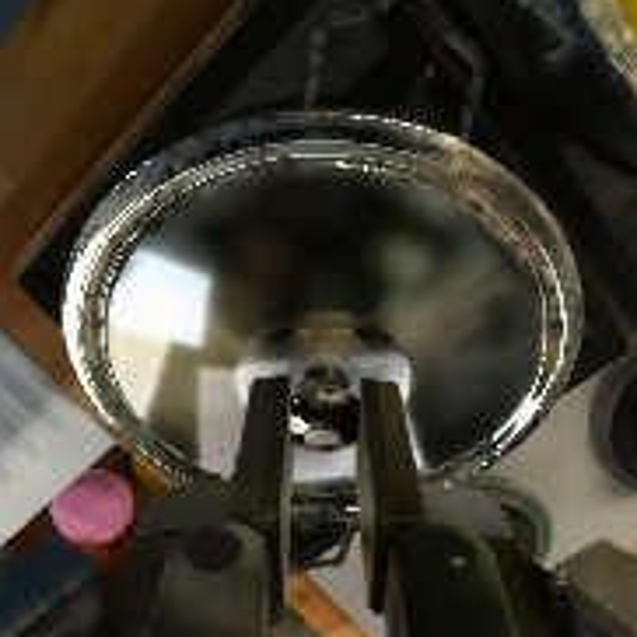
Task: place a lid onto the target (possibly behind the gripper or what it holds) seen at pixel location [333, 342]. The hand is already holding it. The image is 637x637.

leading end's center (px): (322, 369)
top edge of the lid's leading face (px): (319, 137)
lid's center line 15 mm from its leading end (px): (322, 424)
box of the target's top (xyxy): [132, 104, 547, 520]
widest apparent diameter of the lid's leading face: 464 px
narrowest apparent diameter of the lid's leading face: 357 px
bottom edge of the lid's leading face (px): (323, 496)
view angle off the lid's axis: 43.0°
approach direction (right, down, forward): [0.09, -0.40, 0.91]
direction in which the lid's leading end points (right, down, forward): [-0.01, -0.77, 0.64]
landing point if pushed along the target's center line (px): (332, 342)
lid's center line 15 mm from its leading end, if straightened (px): (313, 393)

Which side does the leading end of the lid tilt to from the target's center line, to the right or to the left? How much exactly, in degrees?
left, 5.3°

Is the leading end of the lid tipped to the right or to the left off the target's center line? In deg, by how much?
left, 5.3°

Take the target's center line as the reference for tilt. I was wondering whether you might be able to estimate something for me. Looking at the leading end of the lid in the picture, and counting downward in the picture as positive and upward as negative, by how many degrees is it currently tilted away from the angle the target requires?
-26.4°

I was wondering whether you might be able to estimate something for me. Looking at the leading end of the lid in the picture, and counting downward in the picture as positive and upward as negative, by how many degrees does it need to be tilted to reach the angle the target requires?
+26.4°
